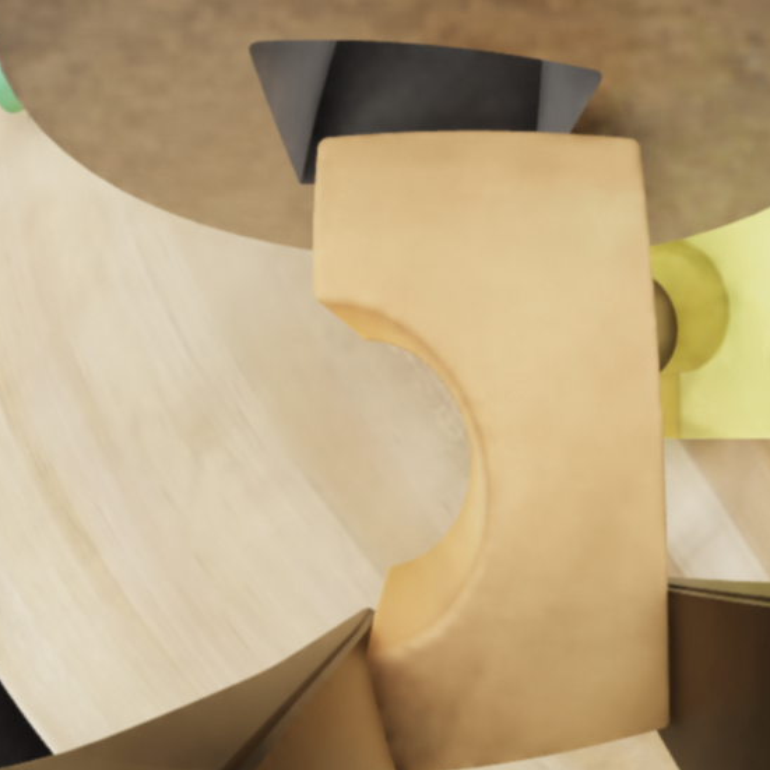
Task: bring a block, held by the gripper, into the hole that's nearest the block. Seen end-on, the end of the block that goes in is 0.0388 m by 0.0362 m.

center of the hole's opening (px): x=418, y=131
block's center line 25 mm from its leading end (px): x=479, y=354
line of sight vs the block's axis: 69 deg
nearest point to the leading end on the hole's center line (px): x=415, y=152
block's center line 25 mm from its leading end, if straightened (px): x=461, y=353
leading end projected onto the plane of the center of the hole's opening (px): x=475, y=161

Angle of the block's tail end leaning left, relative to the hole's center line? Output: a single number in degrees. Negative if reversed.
-6

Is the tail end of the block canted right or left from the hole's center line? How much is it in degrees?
6 deg right

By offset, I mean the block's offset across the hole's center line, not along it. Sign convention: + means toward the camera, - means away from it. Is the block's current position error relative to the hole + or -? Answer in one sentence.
The error is -.

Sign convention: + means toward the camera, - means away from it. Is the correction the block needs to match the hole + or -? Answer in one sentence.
The correction is +.

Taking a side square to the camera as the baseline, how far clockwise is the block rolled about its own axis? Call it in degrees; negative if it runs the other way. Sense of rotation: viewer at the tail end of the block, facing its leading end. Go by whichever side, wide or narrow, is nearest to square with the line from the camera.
4

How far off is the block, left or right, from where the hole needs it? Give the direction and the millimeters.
9 mm right

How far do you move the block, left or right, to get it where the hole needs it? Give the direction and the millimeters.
9 mm left

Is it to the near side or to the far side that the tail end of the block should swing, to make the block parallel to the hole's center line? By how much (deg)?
5 deg to the near side

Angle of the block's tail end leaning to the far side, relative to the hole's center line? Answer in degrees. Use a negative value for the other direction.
5

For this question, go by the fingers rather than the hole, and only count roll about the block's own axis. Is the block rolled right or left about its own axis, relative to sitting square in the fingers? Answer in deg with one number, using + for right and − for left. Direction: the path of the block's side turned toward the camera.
-3

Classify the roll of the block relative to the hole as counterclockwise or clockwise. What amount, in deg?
2 deg counterclockwise

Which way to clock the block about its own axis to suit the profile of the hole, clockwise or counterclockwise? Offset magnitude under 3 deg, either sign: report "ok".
ok
